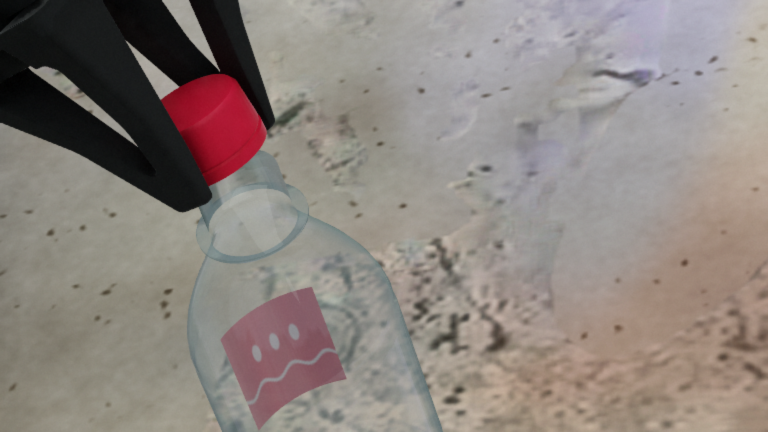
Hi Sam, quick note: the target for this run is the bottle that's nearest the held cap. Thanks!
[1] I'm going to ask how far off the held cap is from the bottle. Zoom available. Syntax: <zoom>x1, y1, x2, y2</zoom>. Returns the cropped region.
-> <zoom>120, 70, 310, 260</zoom>
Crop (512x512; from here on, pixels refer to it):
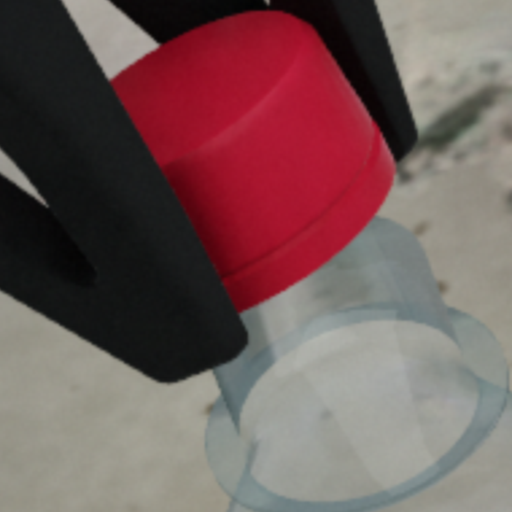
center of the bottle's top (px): (311, 292)
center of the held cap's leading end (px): (260, 233)
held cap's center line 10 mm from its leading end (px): (212, 157)
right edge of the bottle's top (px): (424, 248)
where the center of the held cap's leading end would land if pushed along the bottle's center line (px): (280, 286)
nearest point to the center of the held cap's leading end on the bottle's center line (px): (290, 240)
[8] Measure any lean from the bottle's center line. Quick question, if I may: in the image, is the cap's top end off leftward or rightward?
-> It is off 9.4° leftward.
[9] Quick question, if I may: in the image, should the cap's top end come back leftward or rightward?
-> It should come back 9.4° rightward.
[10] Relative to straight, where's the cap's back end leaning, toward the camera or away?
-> It's leaning away from the camera.
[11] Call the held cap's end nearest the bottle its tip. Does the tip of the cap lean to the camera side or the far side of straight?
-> It leans to the camera side, by 12.8°.
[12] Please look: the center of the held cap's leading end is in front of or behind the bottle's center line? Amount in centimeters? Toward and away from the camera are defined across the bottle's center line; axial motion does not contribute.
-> 0.3 cm behind
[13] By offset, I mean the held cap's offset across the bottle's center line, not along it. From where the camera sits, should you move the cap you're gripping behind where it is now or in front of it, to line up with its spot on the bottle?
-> In front
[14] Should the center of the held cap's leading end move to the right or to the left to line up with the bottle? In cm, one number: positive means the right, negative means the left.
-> +0.3
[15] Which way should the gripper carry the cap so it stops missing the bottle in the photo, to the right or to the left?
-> It should carry it to the right.
